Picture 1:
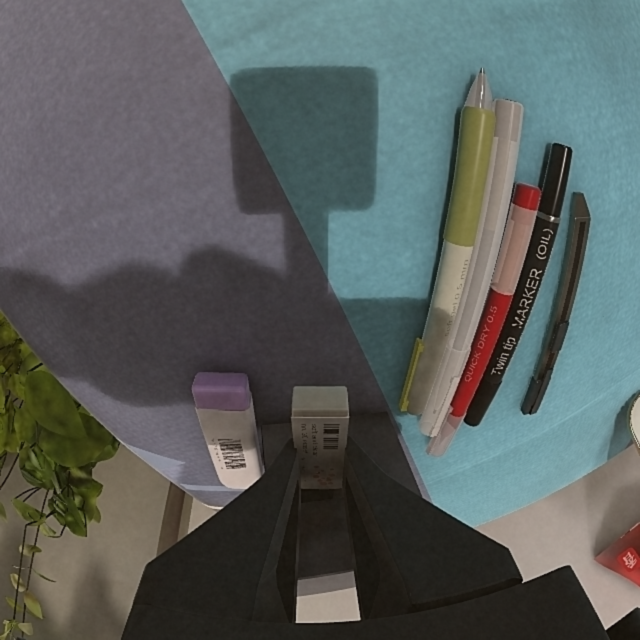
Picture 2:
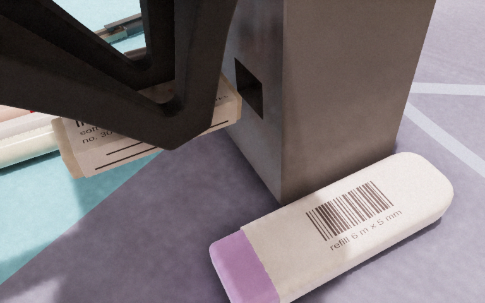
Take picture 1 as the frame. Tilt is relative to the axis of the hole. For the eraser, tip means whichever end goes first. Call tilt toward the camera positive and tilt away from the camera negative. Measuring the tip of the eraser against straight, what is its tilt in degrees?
-2°

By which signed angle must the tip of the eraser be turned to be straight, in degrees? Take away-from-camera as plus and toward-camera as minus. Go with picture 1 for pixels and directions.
-2°

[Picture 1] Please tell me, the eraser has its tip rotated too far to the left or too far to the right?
Too far to the right.

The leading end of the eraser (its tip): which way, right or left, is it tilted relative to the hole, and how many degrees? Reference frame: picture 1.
Right, 3°

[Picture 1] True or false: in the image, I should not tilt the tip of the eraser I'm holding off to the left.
False

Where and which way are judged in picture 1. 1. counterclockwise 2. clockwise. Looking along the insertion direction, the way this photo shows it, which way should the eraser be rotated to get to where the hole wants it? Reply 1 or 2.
1

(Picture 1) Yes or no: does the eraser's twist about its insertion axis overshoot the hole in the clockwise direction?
Yes

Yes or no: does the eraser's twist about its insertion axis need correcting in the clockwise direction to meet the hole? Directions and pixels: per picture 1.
No

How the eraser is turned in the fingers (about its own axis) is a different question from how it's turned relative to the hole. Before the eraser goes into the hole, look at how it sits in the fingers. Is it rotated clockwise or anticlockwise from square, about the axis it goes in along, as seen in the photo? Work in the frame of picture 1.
It's rotated clockwise from square.
